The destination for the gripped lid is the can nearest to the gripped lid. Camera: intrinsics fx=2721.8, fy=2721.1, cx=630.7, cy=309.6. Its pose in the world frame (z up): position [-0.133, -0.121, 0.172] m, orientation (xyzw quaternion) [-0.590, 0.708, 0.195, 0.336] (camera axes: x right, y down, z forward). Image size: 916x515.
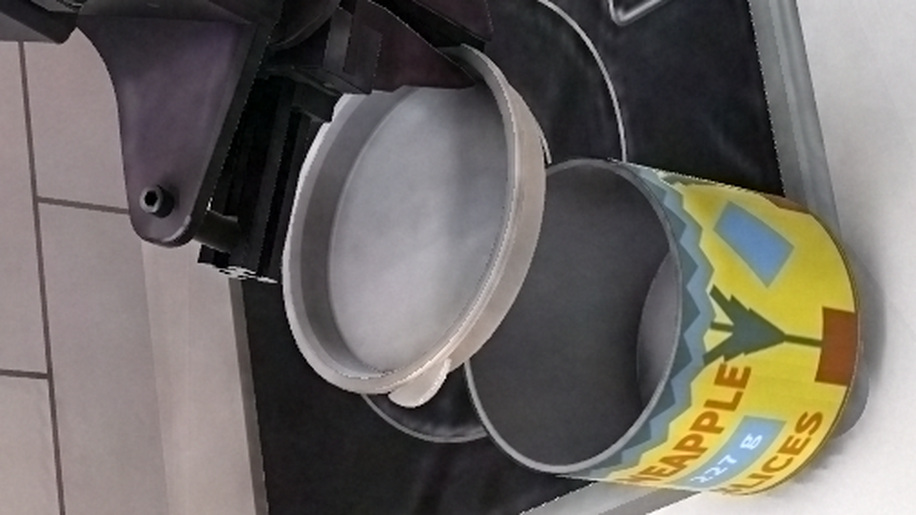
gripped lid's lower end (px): (436, 227)
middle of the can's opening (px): (567, 314)
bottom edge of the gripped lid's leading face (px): (394, 383)
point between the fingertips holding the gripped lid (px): (429, 59)
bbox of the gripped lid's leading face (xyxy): [334, 71, 546, 385]
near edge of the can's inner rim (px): (672, 334)
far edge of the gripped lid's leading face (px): (342, 213)
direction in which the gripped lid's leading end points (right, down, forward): [0.71, 0.23, 0.66]
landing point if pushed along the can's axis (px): (627, 263)
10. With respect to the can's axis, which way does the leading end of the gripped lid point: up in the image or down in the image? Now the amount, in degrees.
down, 6 degrees
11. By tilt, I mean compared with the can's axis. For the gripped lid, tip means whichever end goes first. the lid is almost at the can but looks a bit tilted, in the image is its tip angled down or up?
its tip is angled down.
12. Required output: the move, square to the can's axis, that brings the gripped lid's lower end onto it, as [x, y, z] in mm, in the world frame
[-6.2, 17.5, 0.0]
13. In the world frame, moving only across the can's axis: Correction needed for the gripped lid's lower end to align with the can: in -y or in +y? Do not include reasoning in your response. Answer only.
+y
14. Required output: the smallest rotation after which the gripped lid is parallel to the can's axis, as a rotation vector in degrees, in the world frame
[0, -7, 0]
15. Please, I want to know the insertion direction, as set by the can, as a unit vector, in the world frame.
[0.00, 0.00, -1.00]
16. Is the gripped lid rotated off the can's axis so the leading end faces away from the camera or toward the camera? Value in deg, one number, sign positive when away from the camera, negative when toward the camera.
-3
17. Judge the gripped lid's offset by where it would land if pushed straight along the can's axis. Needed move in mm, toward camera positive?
-14 mm
